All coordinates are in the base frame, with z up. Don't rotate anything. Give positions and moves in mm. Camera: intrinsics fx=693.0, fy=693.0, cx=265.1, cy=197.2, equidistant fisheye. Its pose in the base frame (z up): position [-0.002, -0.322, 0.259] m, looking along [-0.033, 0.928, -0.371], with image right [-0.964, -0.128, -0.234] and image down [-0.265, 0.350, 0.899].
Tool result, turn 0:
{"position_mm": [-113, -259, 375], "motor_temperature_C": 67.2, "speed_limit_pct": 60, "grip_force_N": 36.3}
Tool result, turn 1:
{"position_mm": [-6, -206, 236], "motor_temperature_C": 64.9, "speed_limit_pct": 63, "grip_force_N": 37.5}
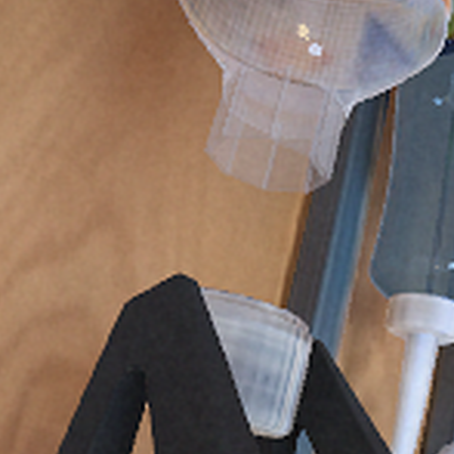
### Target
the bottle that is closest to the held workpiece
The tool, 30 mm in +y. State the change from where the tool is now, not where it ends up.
[0, 30, 0]
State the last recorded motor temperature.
64.9 C
